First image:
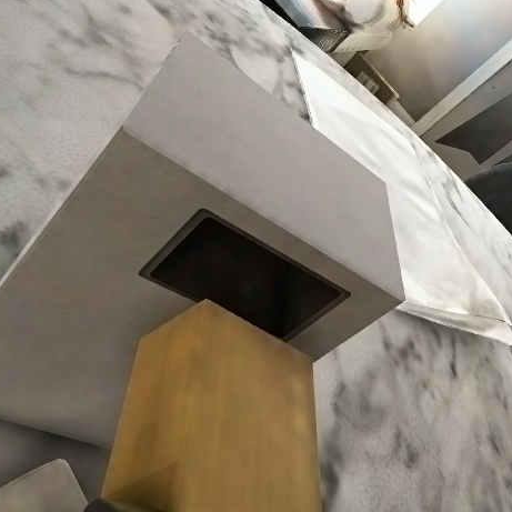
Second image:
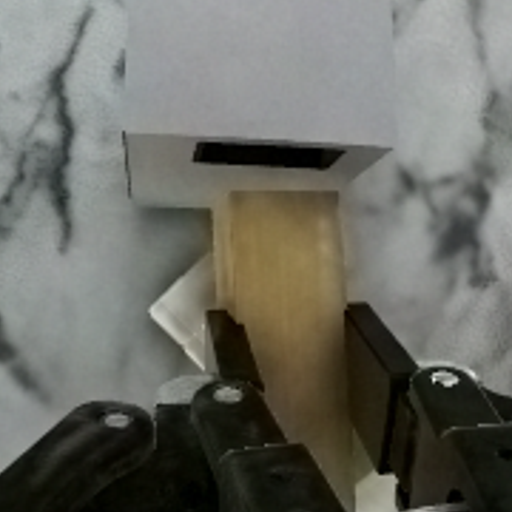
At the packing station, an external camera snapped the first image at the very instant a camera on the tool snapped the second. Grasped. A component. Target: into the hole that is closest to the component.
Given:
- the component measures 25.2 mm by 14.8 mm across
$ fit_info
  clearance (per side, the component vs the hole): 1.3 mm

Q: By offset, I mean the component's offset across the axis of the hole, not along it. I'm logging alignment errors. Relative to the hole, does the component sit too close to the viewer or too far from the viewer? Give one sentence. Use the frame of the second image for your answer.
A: It sits too far from the viewer.
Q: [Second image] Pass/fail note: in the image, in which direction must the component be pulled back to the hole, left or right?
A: Left
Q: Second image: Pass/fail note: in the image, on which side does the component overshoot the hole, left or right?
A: Right
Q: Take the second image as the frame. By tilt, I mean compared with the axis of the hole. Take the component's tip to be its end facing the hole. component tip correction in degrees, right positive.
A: 4.8
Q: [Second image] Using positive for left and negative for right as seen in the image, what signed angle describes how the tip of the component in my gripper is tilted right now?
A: 4.8°
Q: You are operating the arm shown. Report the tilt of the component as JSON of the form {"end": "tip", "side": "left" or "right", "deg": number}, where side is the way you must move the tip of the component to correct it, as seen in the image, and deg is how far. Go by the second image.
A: {"end": "tip", "side": "right", "deg": 4.8}
